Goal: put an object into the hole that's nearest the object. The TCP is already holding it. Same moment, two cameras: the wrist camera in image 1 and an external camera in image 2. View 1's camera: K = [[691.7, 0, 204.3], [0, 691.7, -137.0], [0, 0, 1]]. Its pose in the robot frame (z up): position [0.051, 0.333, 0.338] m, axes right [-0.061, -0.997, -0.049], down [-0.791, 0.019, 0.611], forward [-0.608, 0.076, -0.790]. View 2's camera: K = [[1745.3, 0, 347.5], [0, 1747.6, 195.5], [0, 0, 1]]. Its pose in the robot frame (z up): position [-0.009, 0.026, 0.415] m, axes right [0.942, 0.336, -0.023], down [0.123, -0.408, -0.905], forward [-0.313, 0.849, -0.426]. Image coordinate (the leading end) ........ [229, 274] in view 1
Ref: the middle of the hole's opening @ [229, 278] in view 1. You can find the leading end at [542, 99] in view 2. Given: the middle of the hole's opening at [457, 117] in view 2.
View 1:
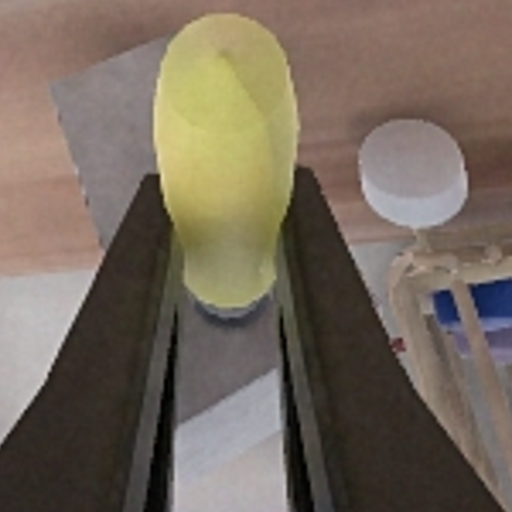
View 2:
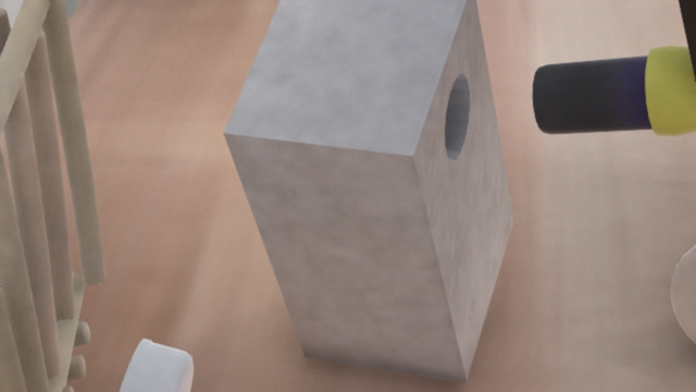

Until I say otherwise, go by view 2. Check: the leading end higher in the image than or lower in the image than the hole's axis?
higher
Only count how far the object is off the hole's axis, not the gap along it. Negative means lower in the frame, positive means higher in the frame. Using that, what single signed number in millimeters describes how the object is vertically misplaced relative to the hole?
+5.4 mm
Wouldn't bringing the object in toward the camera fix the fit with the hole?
No
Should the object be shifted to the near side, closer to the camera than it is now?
No
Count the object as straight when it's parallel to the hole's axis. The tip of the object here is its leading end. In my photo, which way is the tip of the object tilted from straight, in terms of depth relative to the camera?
Away from the camera
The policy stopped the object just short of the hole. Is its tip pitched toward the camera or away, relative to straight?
Its tip is pitched away from the camera.
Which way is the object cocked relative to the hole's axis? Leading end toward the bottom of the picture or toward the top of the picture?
down
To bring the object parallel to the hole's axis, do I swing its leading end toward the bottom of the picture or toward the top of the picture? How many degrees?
up, 10 deg
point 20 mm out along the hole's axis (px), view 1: [225, 232]
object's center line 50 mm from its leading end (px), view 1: [221, 190]
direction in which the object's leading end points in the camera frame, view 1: [0.04, 0.66, 0.75]
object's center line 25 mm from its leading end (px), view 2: [667, 91]
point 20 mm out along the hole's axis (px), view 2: [554, 128]
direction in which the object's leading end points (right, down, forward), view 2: [-0.91, 0.05, 0.41]
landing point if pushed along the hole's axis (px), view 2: [456, 90]
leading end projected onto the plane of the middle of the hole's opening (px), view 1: [232, 313]
